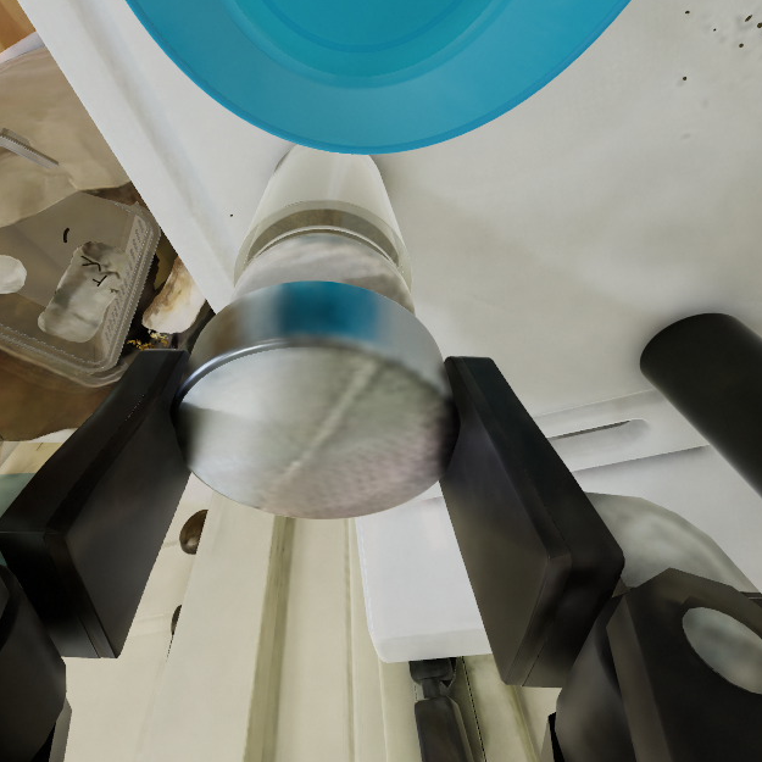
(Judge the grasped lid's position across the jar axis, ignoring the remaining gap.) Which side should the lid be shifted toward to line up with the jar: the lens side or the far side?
the lens side
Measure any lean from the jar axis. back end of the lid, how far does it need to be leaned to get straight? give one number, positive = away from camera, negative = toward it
-4°
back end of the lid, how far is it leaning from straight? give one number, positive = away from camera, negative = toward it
+4°
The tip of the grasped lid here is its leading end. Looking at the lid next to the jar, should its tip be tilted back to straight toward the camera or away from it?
Its tip should be tilted back away from the camera.
